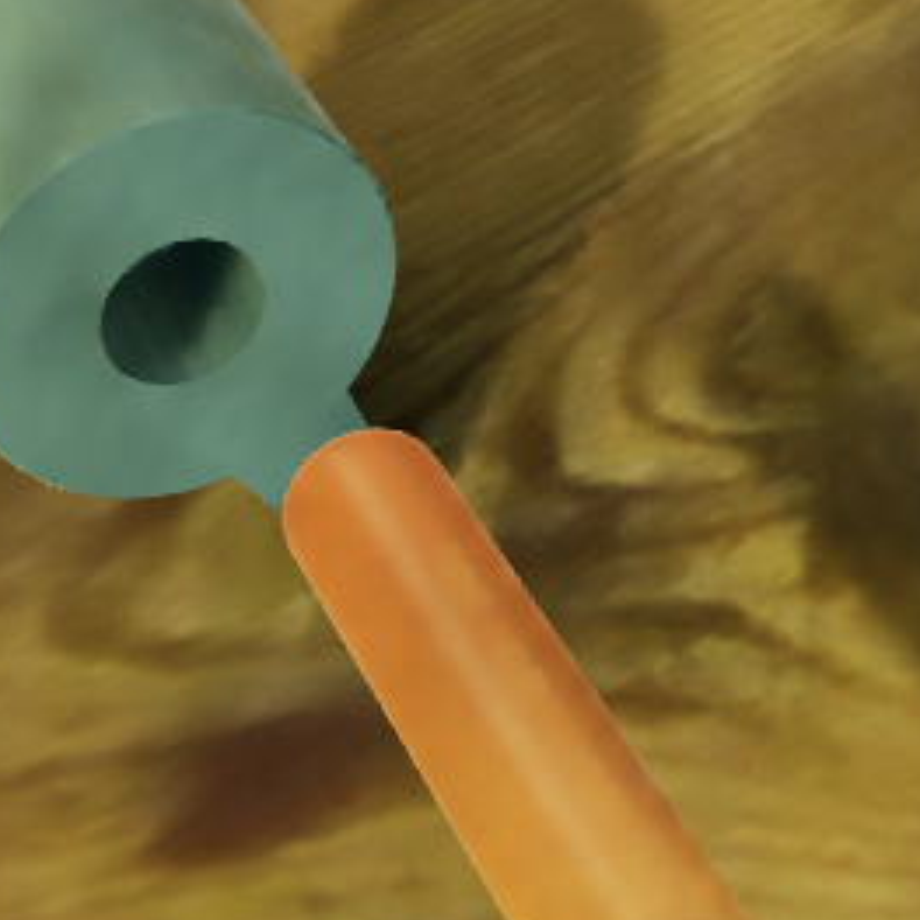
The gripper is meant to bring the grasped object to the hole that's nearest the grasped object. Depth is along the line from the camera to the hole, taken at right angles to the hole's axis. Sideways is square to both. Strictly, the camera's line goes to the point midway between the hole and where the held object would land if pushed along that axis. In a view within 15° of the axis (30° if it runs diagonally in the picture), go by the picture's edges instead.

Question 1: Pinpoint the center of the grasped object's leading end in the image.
(349, 480)

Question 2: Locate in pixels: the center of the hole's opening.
(183, 312)

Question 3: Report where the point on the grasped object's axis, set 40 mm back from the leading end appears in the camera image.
(603, 883)

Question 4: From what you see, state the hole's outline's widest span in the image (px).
176 px

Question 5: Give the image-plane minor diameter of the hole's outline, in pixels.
134 px

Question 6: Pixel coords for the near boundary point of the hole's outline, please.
(146, 253)

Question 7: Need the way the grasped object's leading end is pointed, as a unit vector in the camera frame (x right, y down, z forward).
[-0.42, -0.52, 0.74]

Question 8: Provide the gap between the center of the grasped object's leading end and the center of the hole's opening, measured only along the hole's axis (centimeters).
3.2 cm

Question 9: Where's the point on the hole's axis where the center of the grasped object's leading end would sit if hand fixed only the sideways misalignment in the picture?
(329, 557)

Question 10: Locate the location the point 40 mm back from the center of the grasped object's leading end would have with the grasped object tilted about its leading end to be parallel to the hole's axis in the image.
(600, 879)

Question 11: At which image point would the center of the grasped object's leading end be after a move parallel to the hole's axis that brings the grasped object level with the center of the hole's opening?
(198, 241)

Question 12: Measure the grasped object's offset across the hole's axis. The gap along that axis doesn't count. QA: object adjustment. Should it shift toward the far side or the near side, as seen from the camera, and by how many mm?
Far side, 5 mm

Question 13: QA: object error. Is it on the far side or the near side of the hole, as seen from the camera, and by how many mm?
Near side, 5 mm
